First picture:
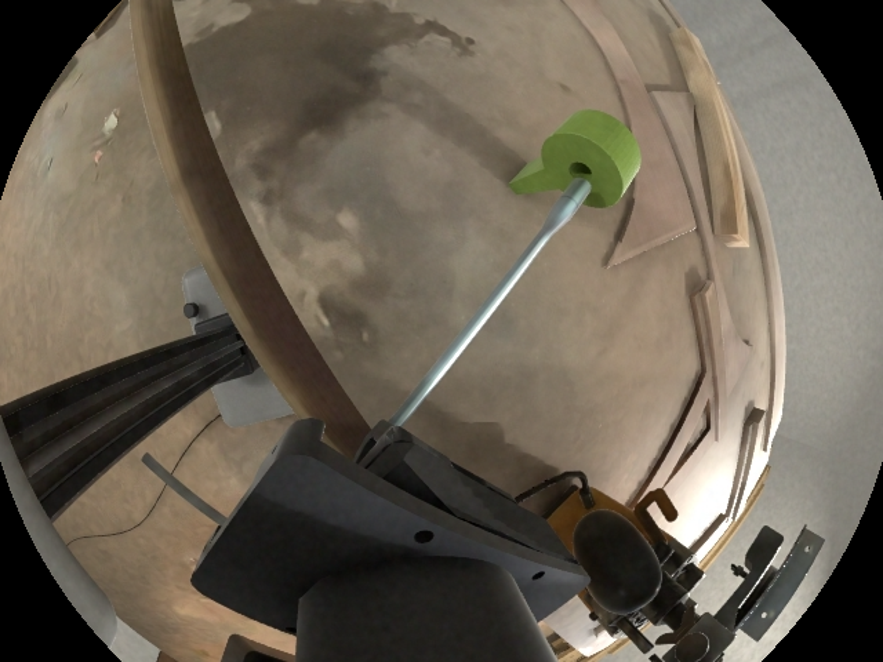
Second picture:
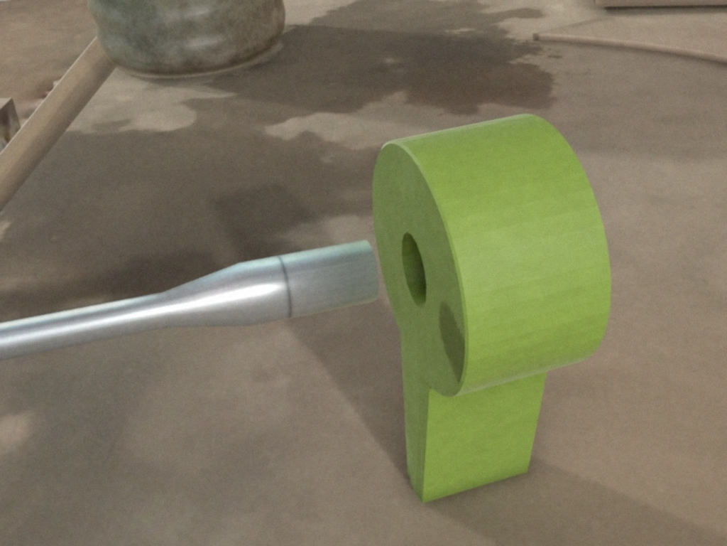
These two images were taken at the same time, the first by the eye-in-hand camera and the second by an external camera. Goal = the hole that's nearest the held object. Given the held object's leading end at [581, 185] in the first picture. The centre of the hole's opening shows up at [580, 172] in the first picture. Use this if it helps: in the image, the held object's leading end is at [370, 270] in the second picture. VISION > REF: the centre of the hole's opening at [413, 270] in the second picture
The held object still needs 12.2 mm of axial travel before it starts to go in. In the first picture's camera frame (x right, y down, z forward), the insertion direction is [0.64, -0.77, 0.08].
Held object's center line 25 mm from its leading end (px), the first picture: [563, 208]
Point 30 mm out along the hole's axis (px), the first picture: [559, 198]
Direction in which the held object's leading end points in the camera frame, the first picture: [0.63, -0.77, 0.09]
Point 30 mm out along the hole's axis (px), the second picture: [295, 298]
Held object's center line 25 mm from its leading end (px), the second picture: [266, 292]
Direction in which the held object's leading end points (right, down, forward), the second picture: [0.95, -0.21, 0.24]
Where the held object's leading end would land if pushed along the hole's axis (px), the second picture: [419, 258]
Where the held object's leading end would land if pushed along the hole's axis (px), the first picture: [589, 175]
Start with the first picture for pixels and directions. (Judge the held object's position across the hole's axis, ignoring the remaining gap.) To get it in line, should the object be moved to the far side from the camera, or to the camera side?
To the far side from the camera, 3.9 mm.
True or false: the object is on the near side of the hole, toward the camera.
True
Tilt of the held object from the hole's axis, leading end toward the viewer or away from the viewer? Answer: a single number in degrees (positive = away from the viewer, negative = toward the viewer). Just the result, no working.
1
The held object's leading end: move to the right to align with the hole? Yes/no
No
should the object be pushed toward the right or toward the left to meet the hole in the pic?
toward the left
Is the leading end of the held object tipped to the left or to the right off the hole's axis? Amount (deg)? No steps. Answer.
0°
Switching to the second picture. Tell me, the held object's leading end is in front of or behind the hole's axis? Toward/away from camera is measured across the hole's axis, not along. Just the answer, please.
In front
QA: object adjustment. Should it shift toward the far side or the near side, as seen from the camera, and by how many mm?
Far side, 6.7 mm
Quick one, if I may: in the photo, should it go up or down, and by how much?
Down, 2.4 mm
